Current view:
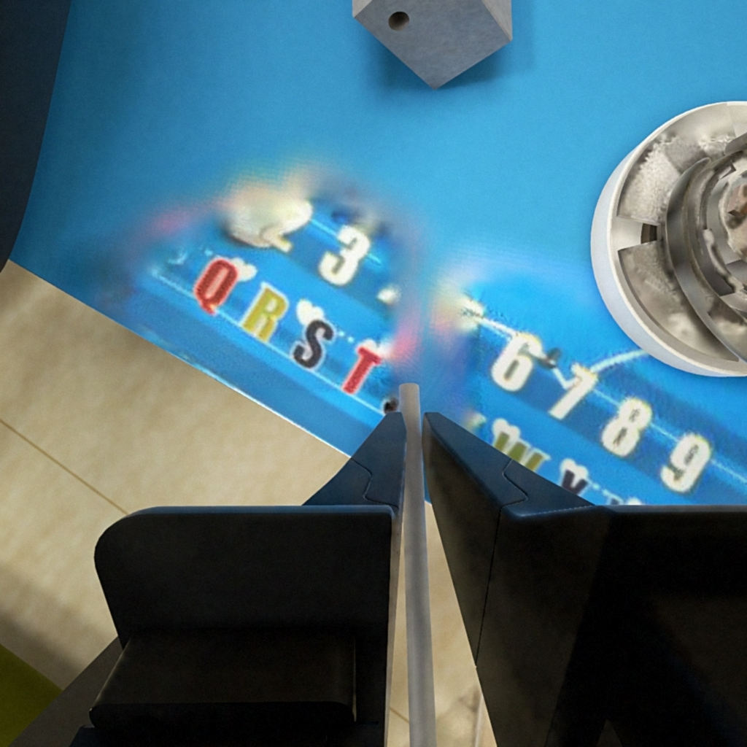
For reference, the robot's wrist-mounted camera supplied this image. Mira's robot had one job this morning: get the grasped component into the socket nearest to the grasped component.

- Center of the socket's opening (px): [398, 21]
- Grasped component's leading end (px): [408, 385]
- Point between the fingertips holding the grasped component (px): [408, 429]
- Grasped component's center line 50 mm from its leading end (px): [417, 569]
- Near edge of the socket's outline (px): [398, 11]
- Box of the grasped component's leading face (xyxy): [398, 382, 418, 389]
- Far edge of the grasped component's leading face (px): [409, 389]
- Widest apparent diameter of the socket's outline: 22 px
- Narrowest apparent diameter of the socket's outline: 19 px
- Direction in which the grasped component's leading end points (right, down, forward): [-0.01, -0.92, 0.39]
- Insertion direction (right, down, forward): [-0.03, -1.00, 0.03]
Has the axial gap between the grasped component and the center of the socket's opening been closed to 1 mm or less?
No
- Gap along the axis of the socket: 121.3 mm
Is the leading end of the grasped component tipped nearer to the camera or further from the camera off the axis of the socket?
Further
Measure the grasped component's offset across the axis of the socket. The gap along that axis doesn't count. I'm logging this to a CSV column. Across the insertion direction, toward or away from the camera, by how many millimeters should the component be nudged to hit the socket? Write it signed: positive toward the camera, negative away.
-8.3
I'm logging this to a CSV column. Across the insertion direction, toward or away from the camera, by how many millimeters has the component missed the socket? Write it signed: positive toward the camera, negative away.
8.3
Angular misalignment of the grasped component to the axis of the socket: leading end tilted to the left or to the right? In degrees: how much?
Left, 1 degree
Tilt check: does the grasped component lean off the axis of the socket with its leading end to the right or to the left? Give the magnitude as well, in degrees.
Left, 1 degree
